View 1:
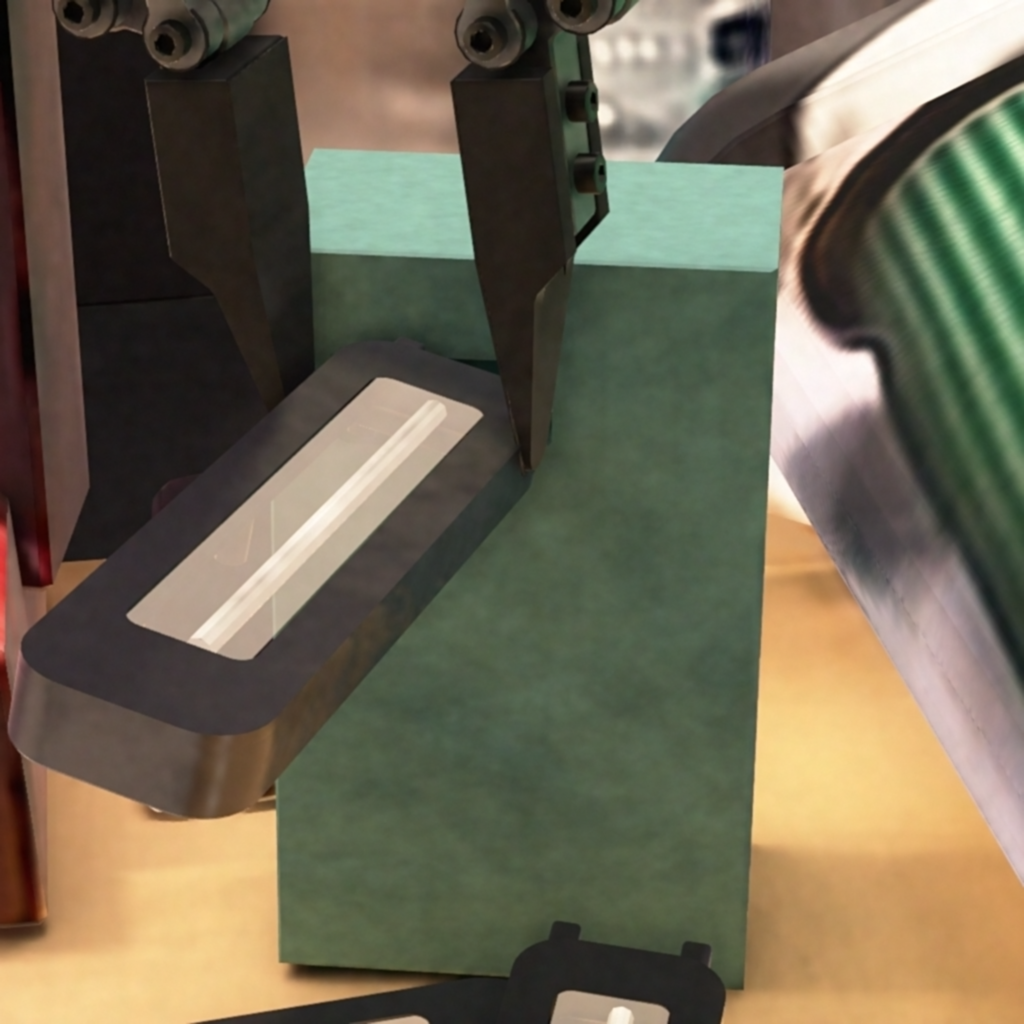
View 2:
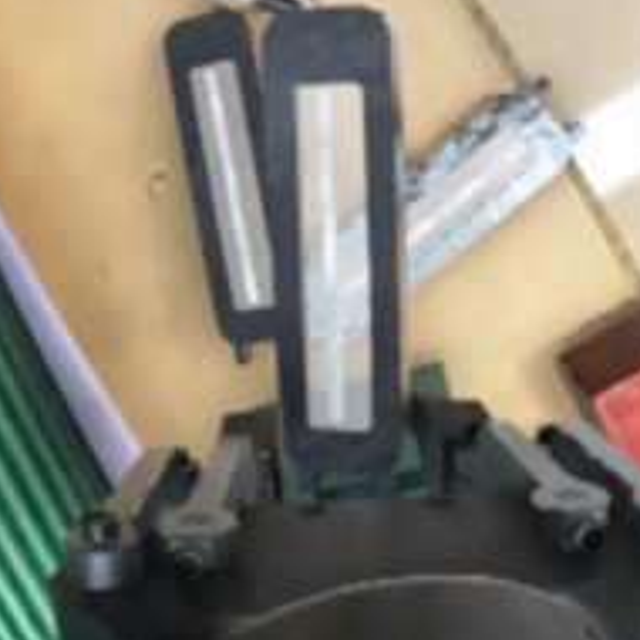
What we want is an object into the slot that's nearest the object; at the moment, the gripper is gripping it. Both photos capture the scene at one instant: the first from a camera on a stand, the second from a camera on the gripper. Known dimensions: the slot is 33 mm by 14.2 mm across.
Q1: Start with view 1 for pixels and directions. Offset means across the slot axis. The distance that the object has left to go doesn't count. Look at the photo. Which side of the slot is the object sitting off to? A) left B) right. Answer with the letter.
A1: B
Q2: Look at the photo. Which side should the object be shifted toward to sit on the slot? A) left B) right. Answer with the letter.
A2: A
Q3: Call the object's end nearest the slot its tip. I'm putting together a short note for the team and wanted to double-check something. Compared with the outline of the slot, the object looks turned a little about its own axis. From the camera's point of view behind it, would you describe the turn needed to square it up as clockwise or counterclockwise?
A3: Counterclockwise
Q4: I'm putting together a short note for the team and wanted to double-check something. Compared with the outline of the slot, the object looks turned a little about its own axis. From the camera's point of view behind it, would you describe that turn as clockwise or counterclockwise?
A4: Clockwise
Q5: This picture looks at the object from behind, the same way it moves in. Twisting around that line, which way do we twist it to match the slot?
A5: Counterclockwise.
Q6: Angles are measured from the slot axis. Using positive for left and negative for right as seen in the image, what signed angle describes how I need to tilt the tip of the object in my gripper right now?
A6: 13°
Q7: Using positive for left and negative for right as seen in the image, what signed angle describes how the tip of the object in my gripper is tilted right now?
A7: -13°
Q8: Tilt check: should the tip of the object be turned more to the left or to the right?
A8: left
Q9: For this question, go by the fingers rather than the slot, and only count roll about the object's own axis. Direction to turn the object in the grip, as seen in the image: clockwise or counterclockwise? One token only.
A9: counterclockwise
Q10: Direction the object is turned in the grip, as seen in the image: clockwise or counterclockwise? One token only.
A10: clockwise
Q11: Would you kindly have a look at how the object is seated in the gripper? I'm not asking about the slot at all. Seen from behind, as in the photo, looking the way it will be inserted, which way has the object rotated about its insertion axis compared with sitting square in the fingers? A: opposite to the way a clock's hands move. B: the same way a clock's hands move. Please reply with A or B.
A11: B
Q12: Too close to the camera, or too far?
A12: Too close.
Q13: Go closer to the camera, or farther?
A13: Farther.
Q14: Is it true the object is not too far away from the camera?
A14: Yes
